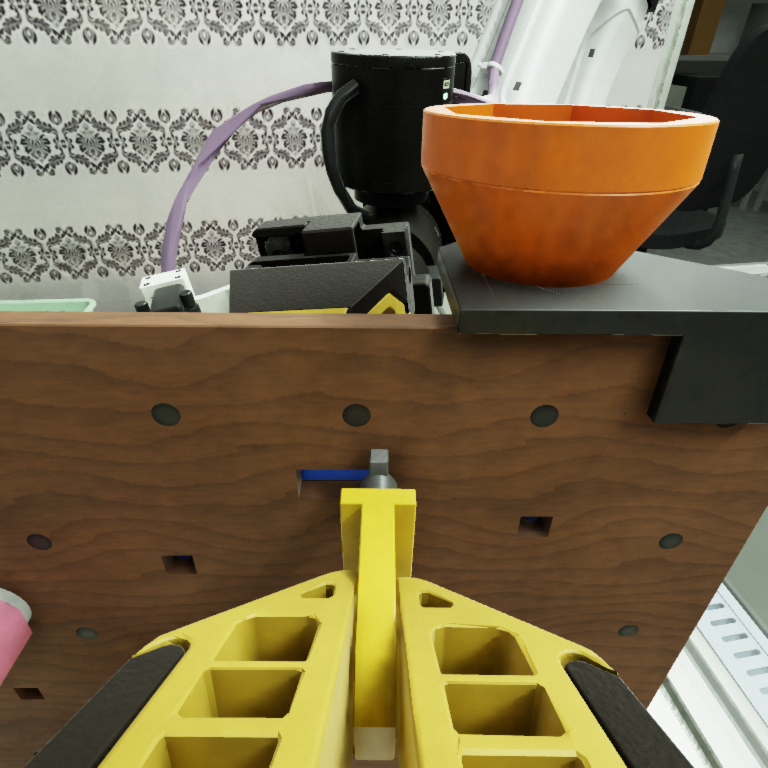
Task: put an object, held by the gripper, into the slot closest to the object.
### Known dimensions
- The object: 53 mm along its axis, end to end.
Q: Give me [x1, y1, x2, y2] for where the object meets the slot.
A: [170, 348, 590, 768]
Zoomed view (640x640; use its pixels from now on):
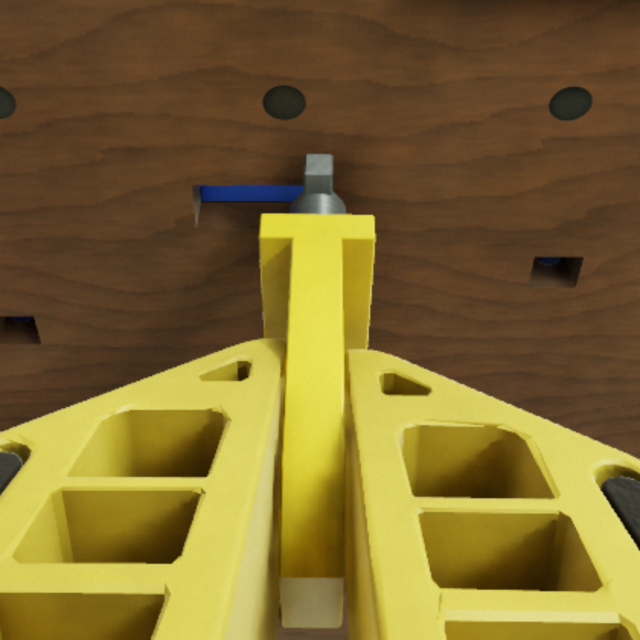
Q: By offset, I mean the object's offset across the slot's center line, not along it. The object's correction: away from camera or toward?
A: Away from the camera.
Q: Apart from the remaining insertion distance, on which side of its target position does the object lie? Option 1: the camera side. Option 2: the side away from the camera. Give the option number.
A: 1
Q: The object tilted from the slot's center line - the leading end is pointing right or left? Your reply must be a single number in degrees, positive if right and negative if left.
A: 1
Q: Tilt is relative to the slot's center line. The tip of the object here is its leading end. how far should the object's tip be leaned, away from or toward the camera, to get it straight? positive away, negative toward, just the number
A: +3°
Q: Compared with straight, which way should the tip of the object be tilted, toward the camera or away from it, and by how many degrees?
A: Away from the camera, 3°
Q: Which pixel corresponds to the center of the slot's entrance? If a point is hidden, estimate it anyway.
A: x=253, y=207
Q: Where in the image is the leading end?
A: x=318, y=192
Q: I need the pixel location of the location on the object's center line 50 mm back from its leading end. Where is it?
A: x=311, y=571
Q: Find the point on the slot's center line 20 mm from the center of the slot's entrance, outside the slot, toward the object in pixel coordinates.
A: x=243, y=315
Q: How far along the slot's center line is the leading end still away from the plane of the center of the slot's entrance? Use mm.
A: 2 mm
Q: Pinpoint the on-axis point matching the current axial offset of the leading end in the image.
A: x=252, y=217
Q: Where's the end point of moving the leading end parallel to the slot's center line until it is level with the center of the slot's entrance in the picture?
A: x=318, y=182
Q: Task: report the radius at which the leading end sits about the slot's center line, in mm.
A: 11 mm
